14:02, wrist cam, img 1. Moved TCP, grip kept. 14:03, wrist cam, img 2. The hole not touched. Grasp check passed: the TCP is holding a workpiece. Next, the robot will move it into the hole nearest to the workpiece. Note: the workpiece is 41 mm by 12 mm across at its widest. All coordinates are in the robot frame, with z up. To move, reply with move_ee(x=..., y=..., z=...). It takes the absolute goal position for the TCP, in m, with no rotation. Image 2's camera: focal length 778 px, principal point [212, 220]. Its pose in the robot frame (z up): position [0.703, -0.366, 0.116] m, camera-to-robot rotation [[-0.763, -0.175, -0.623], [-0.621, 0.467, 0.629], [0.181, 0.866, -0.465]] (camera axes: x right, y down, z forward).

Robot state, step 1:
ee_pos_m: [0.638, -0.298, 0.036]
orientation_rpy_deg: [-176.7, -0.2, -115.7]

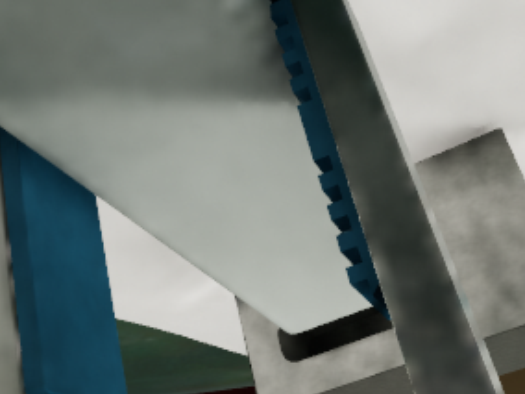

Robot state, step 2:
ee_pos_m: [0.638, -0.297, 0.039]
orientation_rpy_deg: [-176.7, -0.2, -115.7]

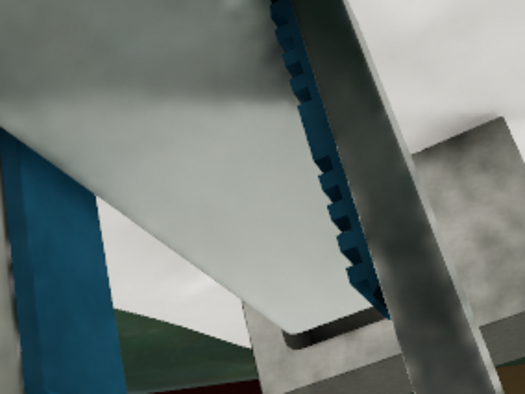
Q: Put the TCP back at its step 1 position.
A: move_ee(x=0.638, y=-0.298, z=0.036)
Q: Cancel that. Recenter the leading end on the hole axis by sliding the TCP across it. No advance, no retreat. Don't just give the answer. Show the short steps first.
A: Now at [0.638, -0.297, 0.039]
Move by [0.003, 0.007, -0.003]
x: 0.638 + 0.003 = 0.641
y: -0.297 + 0.007 = -0.290
z: 0.039 - 0.003 = 0.036
Answer: move_ee(x=0.641, y=-0.290, z=0.036)
